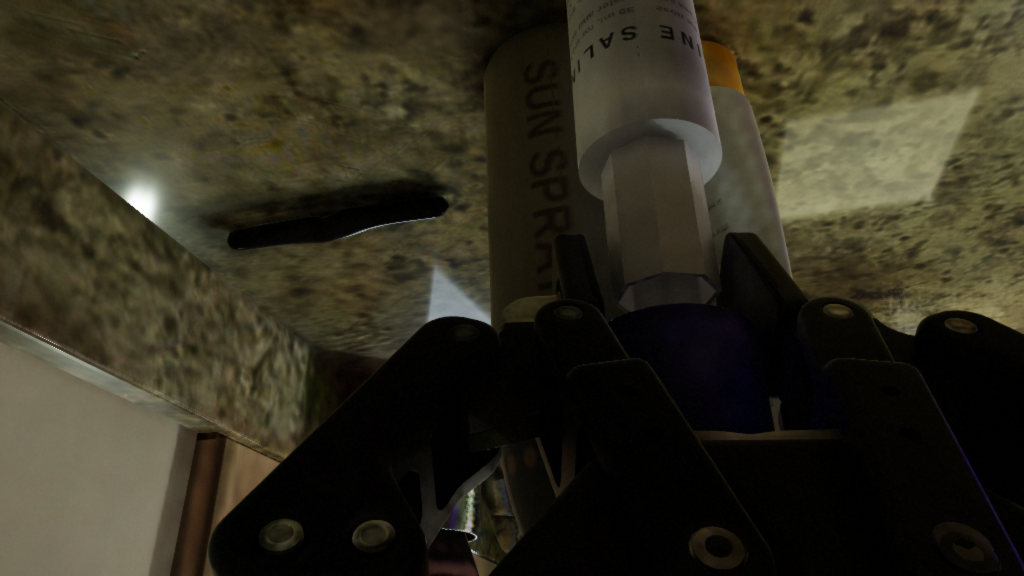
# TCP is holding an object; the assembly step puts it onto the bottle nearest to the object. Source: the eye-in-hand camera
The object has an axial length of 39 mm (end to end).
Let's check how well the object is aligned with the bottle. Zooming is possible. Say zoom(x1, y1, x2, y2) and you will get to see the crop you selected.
zoom(560, 230, 810, 480)
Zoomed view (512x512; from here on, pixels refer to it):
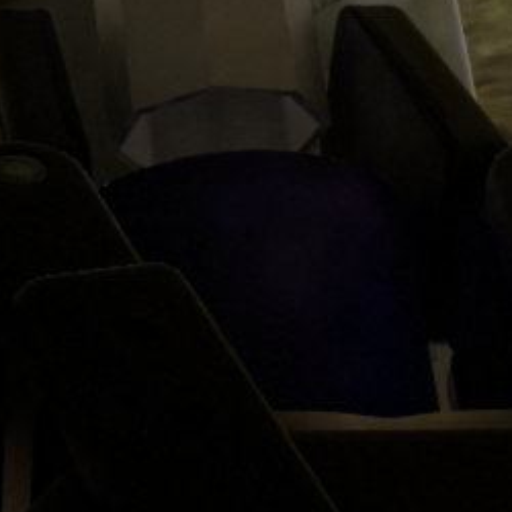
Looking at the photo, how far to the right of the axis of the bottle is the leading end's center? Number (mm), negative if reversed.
-1
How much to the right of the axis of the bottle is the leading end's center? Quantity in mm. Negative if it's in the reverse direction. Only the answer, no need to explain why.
-1
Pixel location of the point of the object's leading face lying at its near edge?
(213,148)
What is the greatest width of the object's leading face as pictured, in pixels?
349 px
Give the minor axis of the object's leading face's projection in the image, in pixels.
156 px
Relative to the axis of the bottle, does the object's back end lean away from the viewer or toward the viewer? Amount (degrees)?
Toward, 5 degrees
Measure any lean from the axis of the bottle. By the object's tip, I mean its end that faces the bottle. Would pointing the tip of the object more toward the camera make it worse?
No
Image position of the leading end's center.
(225,234)
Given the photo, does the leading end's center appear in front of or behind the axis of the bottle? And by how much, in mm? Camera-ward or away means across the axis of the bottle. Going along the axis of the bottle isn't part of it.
In front, 2 mm
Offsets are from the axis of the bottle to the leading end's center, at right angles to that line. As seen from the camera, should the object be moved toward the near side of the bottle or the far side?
far
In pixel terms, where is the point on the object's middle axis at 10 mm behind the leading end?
(237,323)
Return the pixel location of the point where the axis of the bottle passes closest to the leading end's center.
(231,241)
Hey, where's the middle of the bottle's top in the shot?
(218,137)
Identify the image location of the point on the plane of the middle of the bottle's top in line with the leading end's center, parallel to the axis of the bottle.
(211,130)
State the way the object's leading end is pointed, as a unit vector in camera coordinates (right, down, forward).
[0.00, -0.84, 0.54]
